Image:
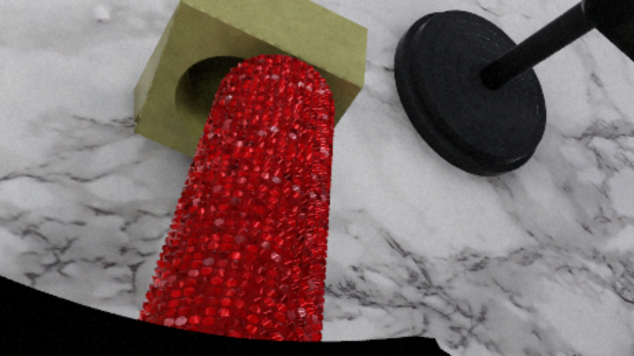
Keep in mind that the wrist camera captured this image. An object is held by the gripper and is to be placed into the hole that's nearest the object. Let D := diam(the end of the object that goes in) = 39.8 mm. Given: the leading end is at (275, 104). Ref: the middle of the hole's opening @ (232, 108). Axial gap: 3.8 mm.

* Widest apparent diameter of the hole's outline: 118 px
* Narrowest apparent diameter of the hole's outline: 94 px
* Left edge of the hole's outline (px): (175, 92)
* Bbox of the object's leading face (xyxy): [219, 52, 332, 151]
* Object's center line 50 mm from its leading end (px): (256, 201)
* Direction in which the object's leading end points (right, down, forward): [0.13, -0.67, 0.73]
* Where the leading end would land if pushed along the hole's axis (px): (277, 98)

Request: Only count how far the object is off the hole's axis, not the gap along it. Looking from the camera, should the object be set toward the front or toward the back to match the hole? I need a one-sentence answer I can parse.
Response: It should be set toward the back.

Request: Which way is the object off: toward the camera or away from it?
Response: Toward the camera, 9.1 mm.

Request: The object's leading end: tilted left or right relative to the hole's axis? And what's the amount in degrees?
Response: Left, 1 degree

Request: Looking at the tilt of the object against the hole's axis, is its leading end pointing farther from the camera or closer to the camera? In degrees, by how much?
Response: Farther, 5 degrees

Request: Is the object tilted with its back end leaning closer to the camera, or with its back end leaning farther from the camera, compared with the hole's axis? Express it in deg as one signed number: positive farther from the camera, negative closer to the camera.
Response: -5
